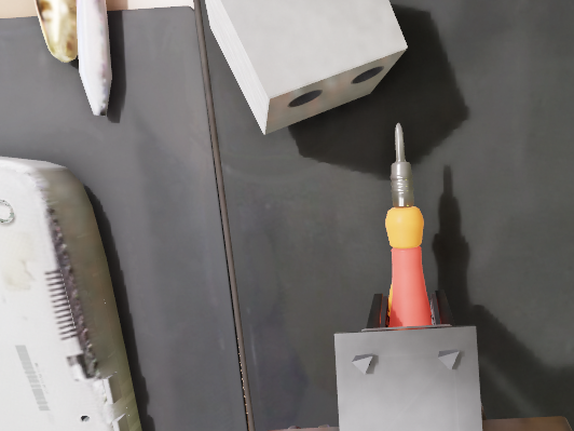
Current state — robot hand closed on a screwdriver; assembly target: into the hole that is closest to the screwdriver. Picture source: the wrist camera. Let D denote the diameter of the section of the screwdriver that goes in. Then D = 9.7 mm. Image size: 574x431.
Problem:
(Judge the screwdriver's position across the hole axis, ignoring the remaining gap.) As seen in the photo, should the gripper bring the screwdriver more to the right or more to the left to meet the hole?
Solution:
It should bring it more to the left.

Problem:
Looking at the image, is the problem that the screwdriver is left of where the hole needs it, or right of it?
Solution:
It's right of it.

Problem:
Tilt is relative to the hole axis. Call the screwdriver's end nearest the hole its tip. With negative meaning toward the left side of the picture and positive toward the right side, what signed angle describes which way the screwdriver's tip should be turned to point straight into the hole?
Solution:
-20°

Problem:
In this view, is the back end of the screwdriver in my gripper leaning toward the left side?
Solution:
Yes
